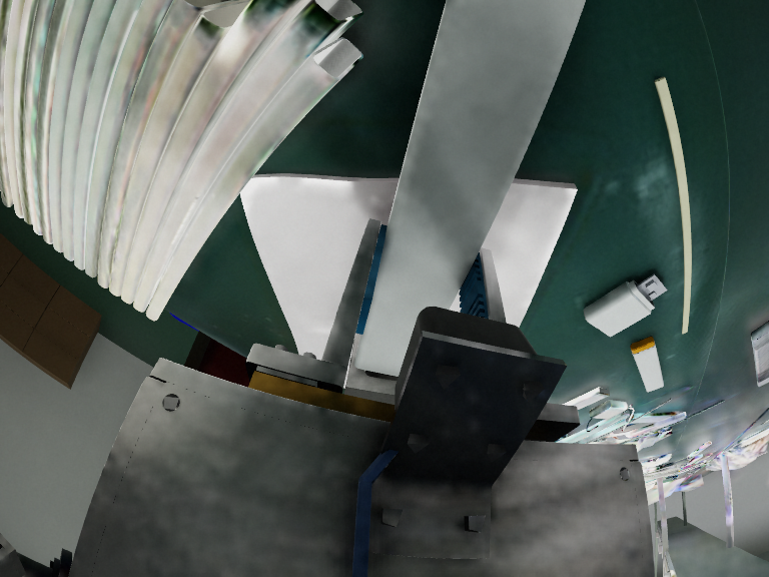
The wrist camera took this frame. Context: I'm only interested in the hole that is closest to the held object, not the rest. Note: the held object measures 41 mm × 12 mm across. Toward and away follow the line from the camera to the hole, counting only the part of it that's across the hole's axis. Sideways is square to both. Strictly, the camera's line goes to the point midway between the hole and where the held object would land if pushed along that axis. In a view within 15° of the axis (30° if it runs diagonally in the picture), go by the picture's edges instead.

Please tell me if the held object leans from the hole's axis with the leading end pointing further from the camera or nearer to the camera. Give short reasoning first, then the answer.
If it were straight, the held object would be seen about 26° from end-on
It's seen about 31° from end-on
Its rear end leans 31 - 26 = 5° further from the camera, so its leading end points nearer to the camera
Answer: Nearer

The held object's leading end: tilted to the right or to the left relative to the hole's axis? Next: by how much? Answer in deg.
0 degrees

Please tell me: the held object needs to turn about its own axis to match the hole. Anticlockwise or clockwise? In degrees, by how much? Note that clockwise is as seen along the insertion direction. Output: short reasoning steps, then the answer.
Across its leading end, its midline runs from [354, 359] to [413, 371]
Matched to the hole, that would run from [354, 360] to [413, 371]
So it's rolled about 1° clockwise
Answer: 1 degree anticlockwise

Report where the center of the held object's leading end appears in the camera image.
[384, 366]

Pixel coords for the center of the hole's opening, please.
[395, 372]

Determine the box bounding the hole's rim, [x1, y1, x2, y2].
[363, 358, 425, 385]

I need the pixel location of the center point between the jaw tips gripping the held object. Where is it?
[425, 253]

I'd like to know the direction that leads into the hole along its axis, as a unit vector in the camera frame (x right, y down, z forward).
[-0.16, 0.61, 0.78]

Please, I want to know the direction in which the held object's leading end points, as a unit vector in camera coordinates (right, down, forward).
[-0.19, 0.66, 0.72]

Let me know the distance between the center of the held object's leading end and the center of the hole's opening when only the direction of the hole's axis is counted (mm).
3.4

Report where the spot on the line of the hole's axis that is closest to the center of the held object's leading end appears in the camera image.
[396, 370]

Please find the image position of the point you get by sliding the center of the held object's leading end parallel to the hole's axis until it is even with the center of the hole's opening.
[383, 368]
